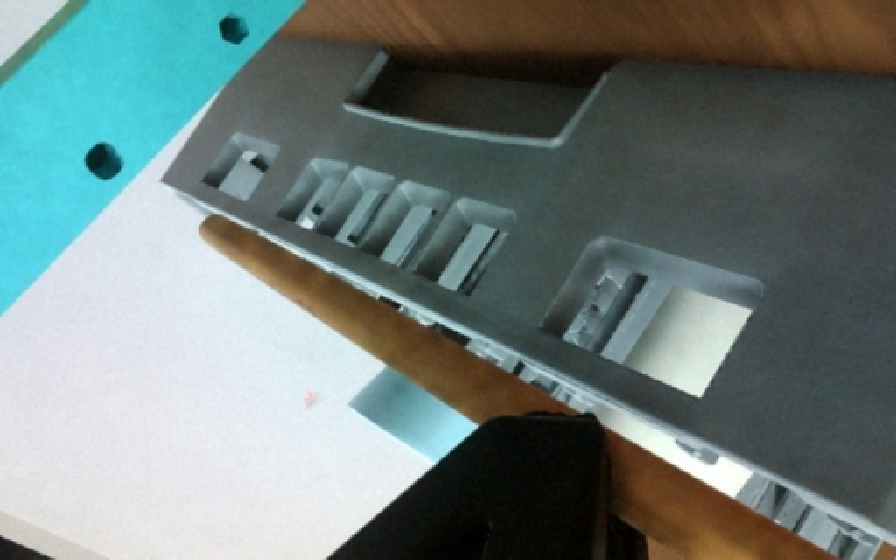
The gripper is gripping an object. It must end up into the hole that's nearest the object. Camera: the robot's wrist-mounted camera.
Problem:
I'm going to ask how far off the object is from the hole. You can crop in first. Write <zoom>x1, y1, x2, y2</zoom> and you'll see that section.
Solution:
<zoom>50, 90, 290, 330</zoom>
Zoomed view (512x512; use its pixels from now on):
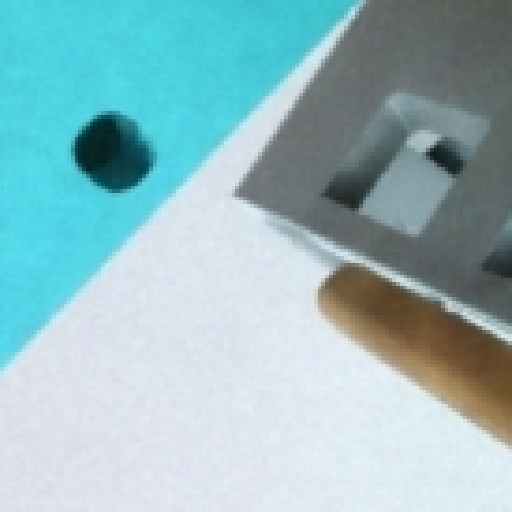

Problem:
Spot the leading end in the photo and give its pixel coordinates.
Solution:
(350, 297)

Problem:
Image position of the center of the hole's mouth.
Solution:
(114, 152)

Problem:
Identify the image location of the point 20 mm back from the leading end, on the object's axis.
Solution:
(419, 339)

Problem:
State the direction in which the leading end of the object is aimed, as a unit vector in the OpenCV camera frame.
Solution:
[-0.51, -0.23, 0.83]

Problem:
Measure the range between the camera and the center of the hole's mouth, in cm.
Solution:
29.2 cm

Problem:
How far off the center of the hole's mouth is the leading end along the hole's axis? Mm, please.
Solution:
Unclear when looking along the axis: about 75 to 105 mm. A look from the side would settle it.

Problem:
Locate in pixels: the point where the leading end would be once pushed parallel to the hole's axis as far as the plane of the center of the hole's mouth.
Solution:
(133, 185)

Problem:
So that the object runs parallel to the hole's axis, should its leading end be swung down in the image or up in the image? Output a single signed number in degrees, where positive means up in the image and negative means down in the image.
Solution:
-1

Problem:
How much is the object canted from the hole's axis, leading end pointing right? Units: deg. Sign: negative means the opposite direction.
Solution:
1

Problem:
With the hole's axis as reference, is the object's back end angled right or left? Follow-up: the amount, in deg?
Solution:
left, 1°

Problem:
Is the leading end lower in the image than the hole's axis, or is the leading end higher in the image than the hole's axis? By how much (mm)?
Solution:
lower, 5 mm

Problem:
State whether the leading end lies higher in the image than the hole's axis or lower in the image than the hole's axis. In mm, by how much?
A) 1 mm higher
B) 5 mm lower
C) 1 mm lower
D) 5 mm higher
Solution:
B

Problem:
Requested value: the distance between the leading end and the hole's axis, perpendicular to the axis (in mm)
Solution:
5 mm
